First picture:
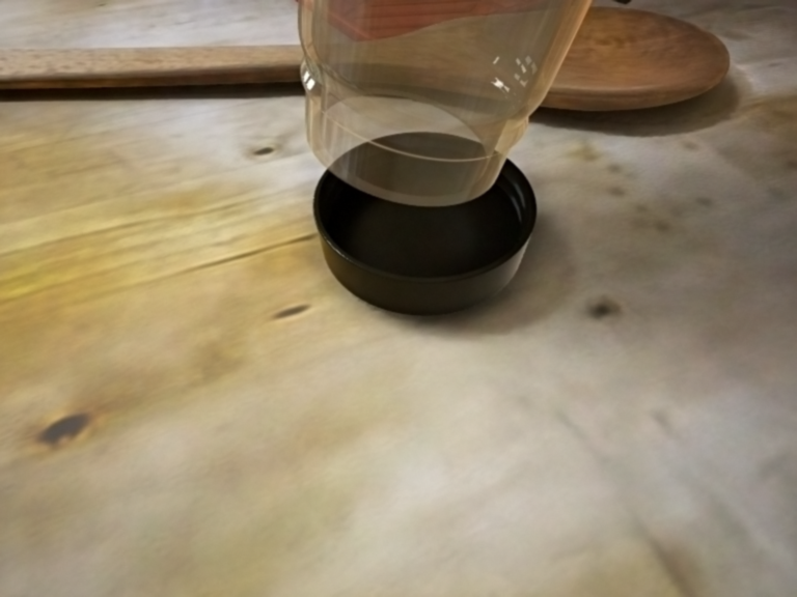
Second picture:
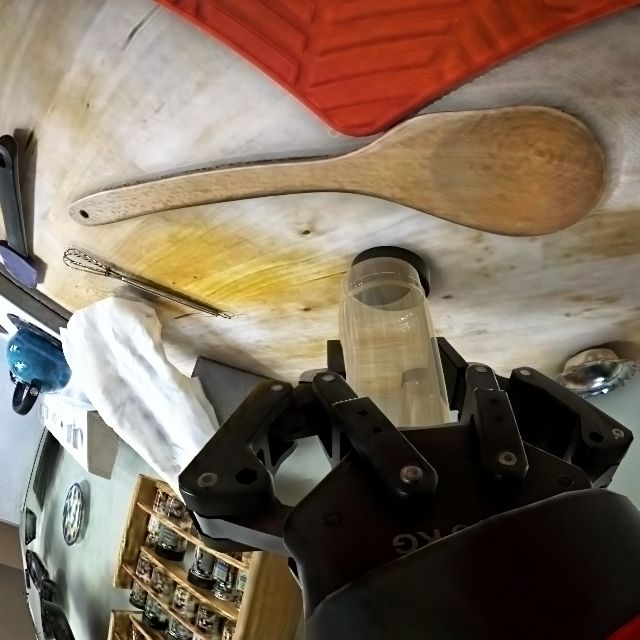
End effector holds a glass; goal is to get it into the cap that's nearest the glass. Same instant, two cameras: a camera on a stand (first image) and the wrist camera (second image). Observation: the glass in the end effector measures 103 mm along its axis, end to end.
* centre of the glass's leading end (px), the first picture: (405, 140)
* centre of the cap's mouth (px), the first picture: (424, 195)
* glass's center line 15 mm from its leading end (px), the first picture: (421, 72)
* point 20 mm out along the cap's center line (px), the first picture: (428, 109)
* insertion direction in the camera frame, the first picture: [0.01, 0.58, 0.81]
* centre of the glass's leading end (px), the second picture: (379, 284)
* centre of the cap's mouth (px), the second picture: (388, 288)
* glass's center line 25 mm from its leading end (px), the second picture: (385, 322)
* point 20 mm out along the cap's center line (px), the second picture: (385, 317)
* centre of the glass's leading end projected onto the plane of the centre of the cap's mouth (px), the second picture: (380, 276)
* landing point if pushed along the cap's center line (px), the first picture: (405, 163)

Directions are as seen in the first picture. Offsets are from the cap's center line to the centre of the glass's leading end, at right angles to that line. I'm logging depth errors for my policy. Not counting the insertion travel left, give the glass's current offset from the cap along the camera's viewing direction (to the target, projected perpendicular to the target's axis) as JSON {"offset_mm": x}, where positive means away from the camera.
{"offset_mm": 11.3}

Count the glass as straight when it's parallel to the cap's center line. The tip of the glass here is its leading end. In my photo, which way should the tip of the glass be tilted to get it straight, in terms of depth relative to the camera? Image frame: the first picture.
Away from the camera

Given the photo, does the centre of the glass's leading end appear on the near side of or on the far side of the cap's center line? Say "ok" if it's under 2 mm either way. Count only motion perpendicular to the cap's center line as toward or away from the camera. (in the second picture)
near side
